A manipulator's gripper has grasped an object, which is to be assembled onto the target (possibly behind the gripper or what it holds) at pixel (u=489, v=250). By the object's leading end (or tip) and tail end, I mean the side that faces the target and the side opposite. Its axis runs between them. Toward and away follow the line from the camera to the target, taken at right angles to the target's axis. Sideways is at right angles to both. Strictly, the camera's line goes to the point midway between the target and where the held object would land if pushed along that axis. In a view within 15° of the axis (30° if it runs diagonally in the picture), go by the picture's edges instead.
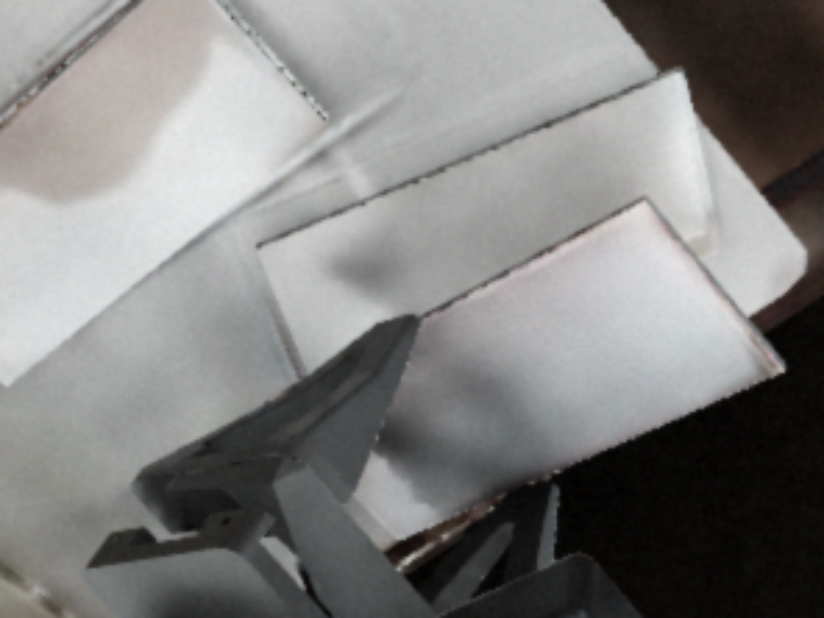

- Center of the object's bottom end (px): (510, 382)
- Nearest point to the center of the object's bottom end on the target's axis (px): (534, 361)
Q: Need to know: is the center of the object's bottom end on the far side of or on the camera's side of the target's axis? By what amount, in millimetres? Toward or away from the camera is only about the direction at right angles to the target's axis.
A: Far side, 3.3 mm
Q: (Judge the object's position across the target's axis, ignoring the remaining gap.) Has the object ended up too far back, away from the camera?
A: Yes
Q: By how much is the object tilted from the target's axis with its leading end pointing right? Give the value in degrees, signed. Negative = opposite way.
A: +20
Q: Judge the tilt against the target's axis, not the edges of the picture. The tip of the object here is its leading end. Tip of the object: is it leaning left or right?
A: Right.
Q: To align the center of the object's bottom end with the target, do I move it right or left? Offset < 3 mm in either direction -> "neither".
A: Right
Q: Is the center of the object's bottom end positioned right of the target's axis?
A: No
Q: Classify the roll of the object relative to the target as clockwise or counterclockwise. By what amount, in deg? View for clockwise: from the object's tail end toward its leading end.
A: Counterclockwise, 21°
